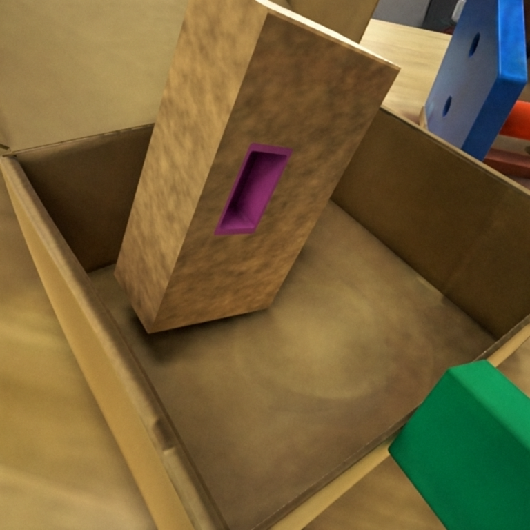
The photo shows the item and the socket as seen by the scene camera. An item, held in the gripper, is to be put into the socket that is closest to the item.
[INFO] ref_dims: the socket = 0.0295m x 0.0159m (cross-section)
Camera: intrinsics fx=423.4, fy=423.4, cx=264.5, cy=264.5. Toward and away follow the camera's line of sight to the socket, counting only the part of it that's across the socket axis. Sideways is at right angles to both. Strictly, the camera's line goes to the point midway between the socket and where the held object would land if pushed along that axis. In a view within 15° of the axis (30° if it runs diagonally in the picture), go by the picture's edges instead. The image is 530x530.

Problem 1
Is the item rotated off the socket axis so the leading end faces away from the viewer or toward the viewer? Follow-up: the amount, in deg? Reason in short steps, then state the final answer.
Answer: If it were straight, the item would be seen about 86° from end-on
It's seen about 75° from end-on
Its rear end leans 86 - 75 = 11° toward the viewer, so its leading end points away from the viewer
So: away, 11°
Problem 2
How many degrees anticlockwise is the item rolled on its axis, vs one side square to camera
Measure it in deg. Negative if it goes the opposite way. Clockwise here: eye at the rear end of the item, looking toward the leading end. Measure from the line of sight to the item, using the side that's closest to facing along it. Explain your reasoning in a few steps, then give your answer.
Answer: Across its leading end, its midline runs from (404, 442) to (467, 361)
Square to the camera, that would run from (387, 444) to (481, 364)
So it's rolled about 35° anticlockwise
So: +35
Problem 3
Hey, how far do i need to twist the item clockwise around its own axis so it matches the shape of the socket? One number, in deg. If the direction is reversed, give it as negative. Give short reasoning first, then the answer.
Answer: Across its leading end, its midline runs from (404, 442) to (467, 361)
Matched to the socket, that would run from (403, 442) to (468, 361)
So it's rolled about 2° anticlockwise
So: +2
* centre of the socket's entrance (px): (252, 192)
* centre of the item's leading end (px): (434, 404)
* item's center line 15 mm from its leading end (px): (486, 462)
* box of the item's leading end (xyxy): [384, 357, 486, 450]
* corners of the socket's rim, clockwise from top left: (251, 150), (287, 155), (253, 228), (218, 229)
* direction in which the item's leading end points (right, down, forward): [-0.46, -0.58, 0.67]
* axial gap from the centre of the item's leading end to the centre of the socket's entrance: 82.6 mm
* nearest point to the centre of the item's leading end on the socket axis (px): (449, 390)
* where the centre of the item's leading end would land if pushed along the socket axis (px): (242, 203)
